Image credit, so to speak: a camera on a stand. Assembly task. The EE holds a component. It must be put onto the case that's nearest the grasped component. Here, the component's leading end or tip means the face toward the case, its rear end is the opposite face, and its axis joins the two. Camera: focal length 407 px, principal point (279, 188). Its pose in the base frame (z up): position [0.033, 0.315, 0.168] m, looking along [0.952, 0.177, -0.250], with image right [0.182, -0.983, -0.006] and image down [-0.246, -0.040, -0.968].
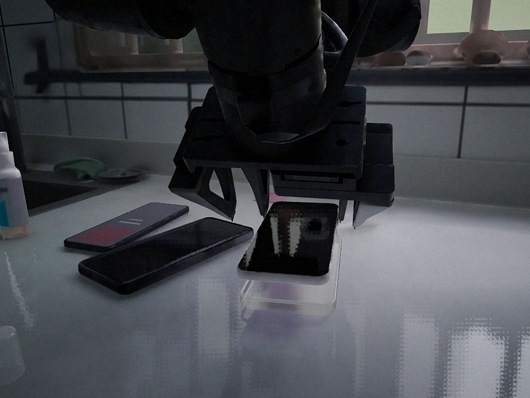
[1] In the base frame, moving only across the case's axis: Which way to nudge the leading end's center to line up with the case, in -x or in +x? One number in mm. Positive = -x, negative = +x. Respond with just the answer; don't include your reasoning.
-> -4
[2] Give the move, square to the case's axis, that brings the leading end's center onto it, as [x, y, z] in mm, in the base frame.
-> [3.9, -2.0, 0.0]
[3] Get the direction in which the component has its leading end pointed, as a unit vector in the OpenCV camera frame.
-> [0.03, 0.94, 0.33]
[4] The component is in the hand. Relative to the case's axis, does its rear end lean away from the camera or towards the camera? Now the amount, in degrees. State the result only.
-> towards, 4.8°
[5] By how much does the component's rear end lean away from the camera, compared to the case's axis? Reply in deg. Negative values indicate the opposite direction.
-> -4.8
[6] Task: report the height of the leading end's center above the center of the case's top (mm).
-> 20 mm
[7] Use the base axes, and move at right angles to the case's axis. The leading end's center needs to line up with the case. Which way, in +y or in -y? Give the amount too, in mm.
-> -y, 2 mm
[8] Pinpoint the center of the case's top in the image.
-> (298, 259)
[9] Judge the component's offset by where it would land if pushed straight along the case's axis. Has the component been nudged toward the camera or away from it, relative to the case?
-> Toward it
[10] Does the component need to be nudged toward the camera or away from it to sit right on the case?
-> Away from it
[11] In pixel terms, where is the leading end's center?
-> (295, 240)
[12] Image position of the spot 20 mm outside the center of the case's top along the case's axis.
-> (298, 239)
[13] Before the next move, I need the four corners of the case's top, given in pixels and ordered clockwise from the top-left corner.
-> (274, 229), (342, 233), (335, 306), (235, 296)
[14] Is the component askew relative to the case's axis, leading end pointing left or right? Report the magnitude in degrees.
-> right, 1.4°
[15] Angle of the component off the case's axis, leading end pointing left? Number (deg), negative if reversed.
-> -1.4
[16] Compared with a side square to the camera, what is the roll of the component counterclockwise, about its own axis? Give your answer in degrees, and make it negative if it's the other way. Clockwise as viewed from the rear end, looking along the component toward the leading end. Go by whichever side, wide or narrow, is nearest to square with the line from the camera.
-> -9.4
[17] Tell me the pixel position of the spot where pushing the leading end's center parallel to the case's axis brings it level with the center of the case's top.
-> (295, 261)
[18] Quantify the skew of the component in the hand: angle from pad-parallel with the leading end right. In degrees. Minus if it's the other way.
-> 0.0
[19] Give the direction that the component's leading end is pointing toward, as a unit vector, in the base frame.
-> [0.09, -0.01, -1.00]
